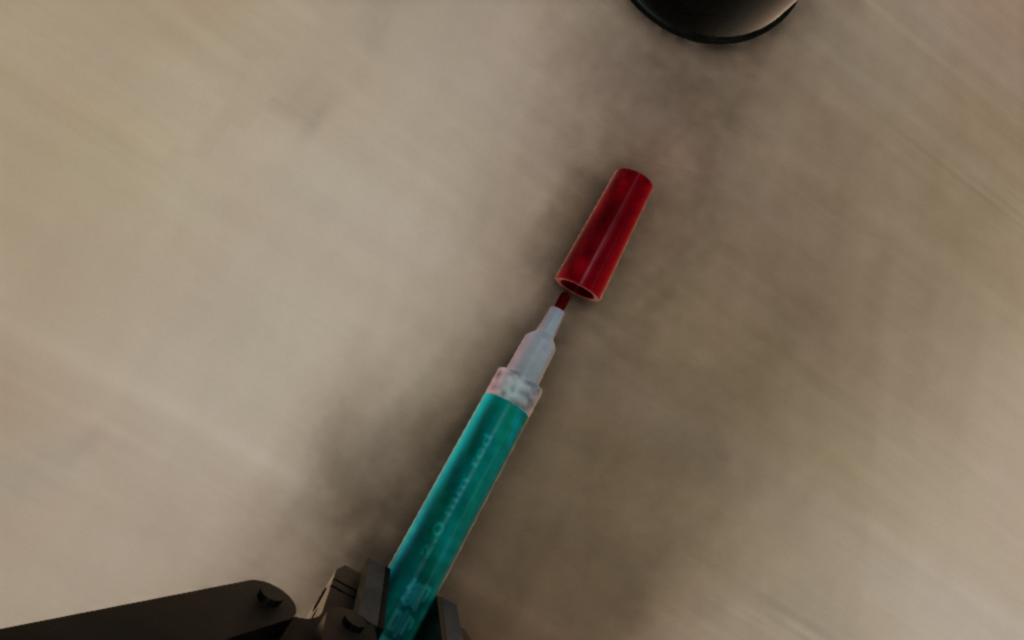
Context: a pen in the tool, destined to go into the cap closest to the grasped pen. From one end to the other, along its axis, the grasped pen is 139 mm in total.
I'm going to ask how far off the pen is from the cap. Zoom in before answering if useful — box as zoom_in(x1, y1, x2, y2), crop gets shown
zoom_in(510, 250, 640, 380)
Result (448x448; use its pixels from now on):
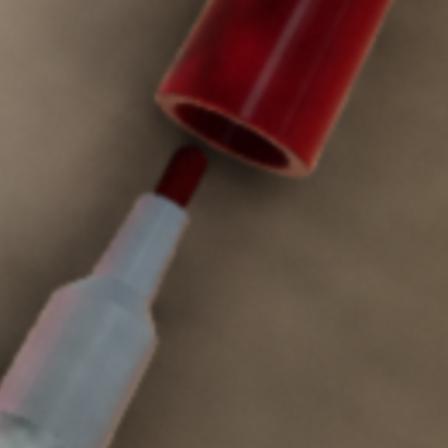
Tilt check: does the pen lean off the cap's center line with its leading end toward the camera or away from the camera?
away
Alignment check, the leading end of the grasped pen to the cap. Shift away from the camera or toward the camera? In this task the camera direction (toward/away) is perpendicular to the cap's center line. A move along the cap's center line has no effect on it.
toward
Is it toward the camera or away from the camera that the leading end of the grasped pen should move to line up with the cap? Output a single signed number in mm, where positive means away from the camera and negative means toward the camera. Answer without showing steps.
-3.5
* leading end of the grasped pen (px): (196, 149)
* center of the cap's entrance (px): (231, 136)
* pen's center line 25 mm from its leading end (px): (81, 364)
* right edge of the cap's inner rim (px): (289, 165)
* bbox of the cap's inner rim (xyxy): [174, 103, 289, 167]
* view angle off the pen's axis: 66.0 deg
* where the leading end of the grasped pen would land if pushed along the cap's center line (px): (206, 131)
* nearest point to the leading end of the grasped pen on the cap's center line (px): (222, 154)
